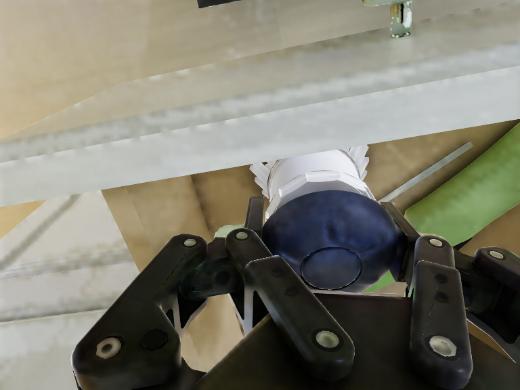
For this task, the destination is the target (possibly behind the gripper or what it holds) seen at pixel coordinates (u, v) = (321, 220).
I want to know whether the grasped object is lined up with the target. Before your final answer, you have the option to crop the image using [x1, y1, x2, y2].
[200, 110, 440, 350]
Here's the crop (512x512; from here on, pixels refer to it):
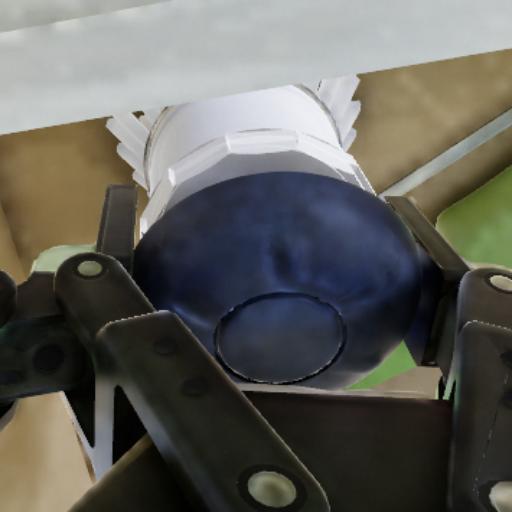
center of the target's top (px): [259, 235]
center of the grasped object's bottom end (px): [269, 290]
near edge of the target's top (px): [234, 131]
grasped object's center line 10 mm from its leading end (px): [276, 326]
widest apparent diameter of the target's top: 240 px
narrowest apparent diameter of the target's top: 195 px
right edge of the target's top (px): [379, 209]
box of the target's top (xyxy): [142, 129, 377, 327]
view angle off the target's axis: 33.4°
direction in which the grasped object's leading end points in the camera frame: [0.02, -0.57, 0.82]
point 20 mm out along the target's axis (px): [272, 291]
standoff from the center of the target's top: 15.3 mm

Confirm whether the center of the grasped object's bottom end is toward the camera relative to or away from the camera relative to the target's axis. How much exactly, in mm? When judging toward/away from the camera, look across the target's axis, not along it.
away, 3.4 mm

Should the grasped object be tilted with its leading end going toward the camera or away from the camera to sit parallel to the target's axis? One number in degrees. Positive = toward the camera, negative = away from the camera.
-6.4

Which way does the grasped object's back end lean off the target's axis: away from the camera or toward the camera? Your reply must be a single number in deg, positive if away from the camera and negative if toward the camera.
6.4

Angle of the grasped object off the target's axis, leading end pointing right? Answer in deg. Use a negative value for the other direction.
1.2
